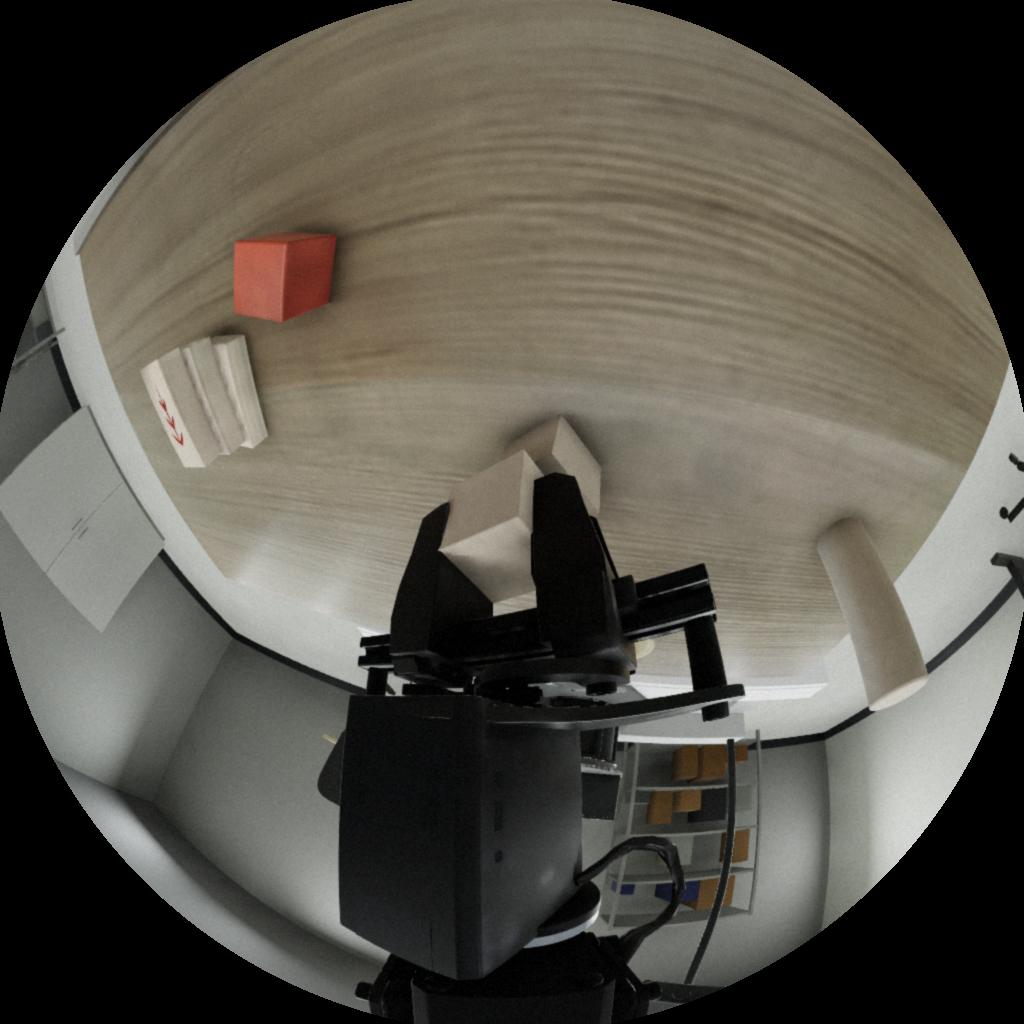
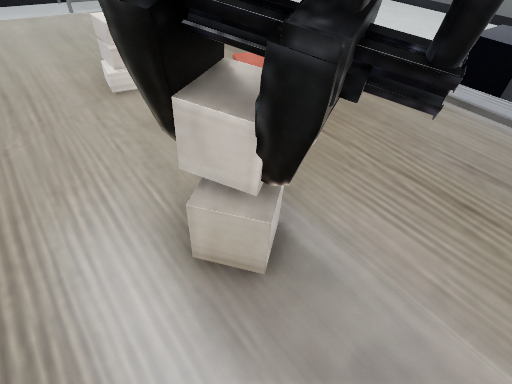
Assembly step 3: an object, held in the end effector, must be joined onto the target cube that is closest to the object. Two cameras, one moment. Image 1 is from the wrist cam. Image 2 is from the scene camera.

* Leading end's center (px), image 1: [511, 498]
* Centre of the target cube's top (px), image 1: [542, 501]
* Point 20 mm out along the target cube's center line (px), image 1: [532, 543]
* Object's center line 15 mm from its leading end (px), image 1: [507, 531]
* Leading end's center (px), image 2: [233, 156]
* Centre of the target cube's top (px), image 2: [239, 185]
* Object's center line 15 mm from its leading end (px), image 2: [236, 123]
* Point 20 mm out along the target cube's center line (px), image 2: [241, 136]
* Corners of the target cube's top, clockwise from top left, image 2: [214, 155], [286, 169], [271, 223], [184, 204]
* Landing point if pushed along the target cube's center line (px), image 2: [233, 167]
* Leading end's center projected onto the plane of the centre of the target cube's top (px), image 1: [514, 489]
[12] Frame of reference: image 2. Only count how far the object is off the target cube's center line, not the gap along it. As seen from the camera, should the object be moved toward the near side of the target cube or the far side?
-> near
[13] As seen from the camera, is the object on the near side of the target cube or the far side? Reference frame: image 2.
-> far
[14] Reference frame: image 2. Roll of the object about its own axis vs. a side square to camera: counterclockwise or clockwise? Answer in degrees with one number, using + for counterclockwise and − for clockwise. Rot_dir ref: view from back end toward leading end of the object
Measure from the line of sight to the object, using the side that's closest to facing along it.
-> -20
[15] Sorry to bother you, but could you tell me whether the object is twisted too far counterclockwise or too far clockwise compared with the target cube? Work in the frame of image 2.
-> Clockwise
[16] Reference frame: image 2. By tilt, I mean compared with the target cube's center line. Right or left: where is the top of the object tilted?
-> right
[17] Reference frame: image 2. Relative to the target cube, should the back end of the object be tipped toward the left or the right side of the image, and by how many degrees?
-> Toward the left side, 3 degrees
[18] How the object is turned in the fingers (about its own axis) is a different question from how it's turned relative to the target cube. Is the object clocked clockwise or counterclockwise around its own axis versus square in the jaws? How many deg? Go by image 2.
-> 6° counterclockwise
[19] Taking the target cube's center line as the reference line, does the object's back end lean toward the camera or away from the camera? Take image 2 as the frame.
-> Toward
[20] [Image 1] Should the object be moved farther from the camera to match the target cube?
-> Yes
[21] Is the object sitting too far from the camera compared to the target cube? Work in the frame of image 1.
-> No
